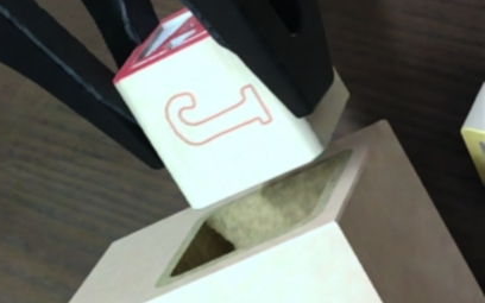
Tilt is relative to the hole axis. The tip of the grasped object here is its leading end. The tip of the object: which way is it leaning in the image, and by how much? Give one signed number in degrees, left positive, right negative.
-2°
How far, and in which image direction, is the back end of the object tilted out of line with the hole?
2° to the left
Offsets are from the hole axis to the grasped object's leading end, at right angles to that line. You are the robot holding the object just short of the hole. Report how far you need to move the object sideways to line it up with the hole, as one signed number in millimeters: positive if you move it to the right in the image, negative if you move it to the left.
-9.3 mm
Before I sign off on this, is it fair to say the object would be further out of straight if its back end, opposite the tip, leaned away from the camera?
No
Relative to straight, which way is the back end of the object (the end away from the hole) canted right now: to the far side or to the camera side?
Camera side
